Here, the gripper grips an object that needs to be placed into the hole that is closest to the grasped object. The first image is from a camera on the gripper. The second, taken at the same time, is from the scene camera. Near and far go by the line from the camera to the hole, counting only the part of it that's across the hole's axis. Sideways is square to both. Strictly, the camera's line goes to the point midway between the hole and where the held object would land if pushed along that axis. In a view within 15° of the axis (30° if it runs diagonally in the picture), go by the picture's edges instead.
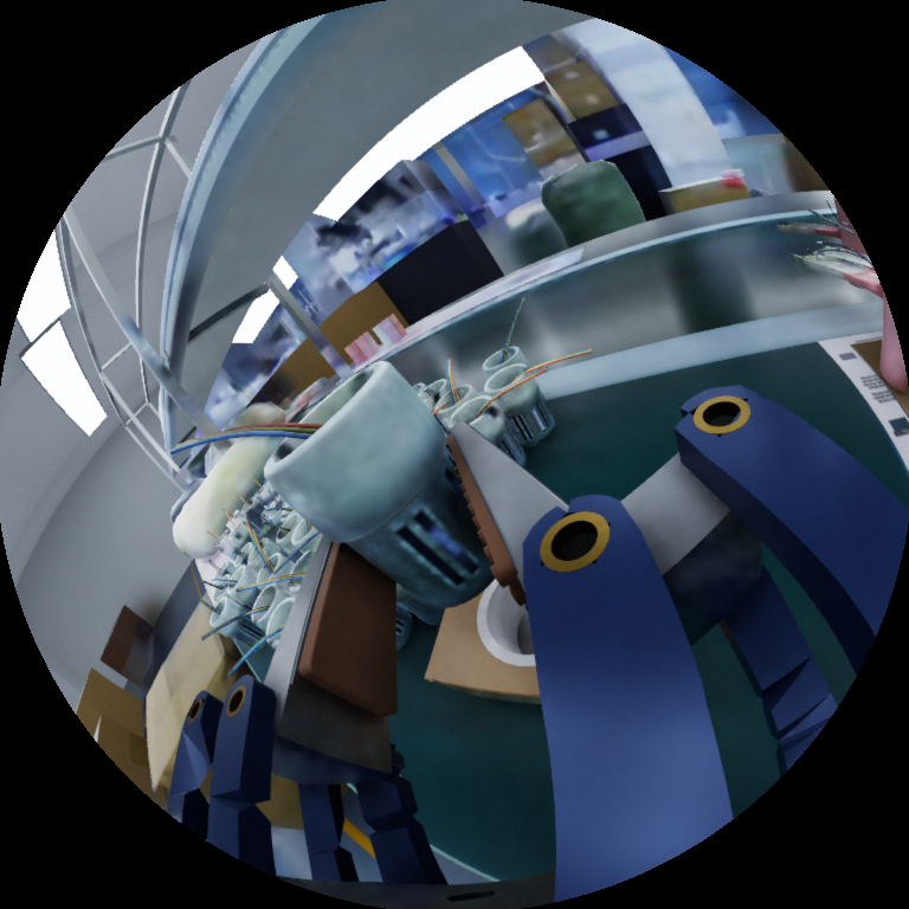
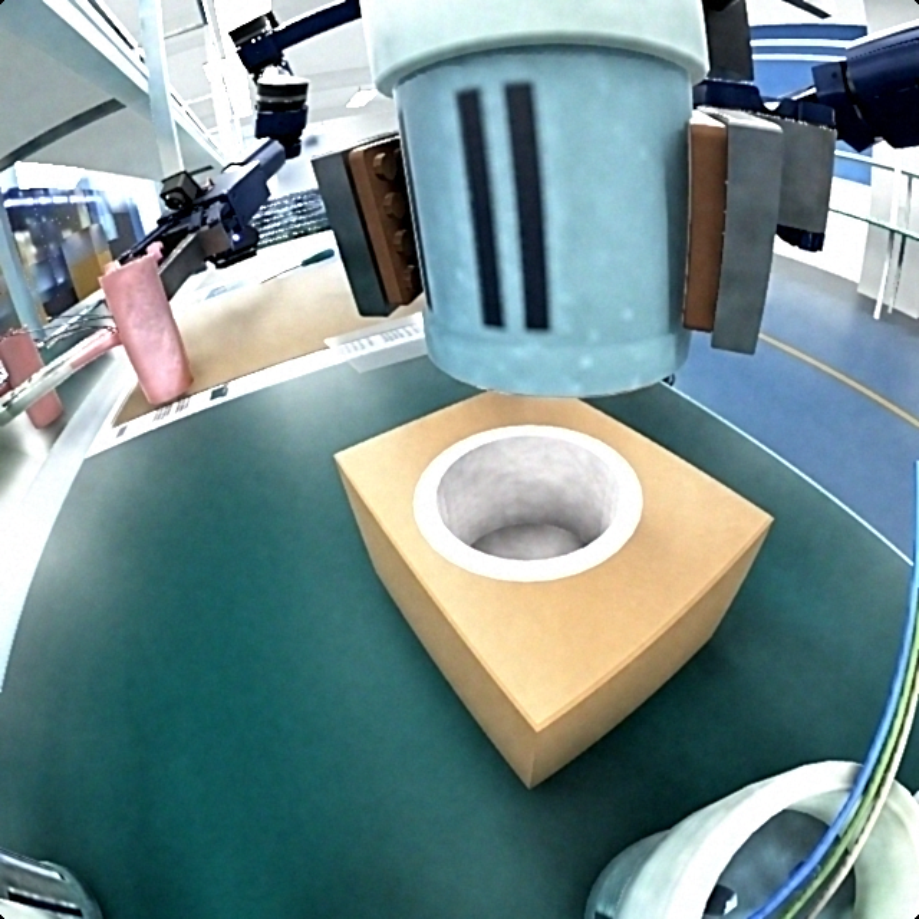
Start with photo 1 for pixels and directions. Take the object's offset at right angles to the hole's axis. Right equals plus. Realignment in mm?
4.9 mm

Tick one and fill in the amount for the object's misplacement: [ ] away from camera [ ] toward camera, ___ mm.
Away from camera, 9.0 mm

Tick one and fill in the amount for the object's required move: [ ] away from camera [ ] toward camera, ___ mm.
Toward camera, 9.0 mm

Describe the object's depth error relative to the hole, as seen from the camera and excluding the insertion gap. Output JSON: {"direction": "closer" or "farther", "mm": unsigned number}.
{"direction": "farther", "mm": 9.0}
